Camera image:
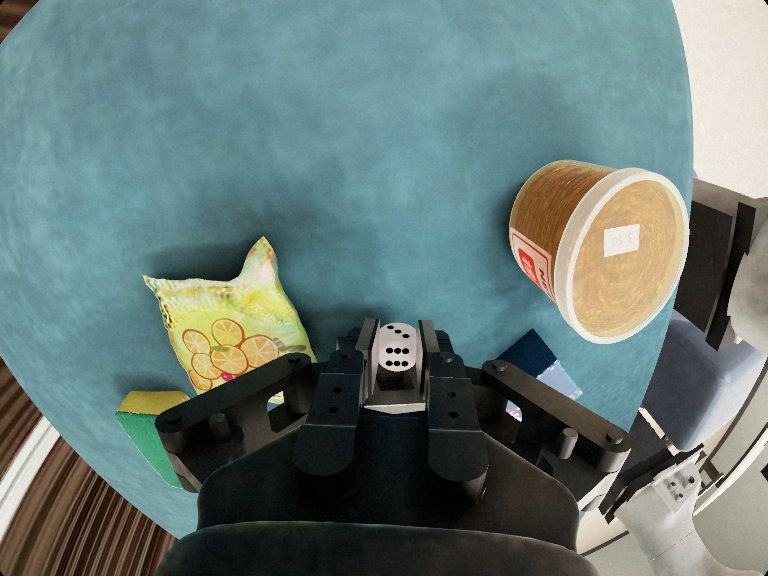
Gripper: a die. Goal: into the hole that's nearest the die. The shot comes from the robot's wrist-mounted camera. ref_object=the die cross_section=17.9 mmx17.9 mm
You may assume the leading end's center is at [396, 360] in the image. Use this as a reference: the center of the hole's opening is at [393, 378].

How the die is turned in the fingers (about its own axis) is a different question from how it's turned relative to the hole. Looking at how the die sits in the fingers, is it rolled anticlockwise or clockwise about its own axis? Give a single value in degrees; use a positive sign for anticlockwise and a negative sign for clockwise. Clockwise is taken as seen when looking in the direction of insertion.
1
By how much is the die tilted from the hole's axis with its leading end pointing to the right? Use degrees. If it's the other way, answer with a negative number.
8
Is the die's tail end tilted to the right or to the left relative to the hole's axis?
Left
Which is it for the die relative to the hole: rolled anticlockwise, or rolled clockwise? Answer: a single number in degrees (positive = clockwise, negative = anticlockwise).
14
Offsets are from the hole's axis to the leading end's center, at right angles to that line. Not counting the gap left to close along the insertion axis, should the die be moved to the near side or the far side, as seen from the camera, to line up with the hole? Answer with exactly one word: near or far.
near
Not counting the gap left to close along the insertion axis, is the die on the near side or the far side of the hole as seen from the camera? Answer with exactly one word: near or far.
far
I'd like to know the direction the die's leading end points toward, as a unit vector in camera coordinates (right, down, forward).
[-0.01, 0.91, 0.42]
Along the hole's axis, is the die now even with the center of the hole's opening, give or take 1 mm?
No
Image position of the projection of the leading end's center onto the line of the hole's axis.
[396, 363]
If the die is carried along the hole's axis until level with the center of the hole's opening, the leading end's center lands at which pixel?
[393, 375]
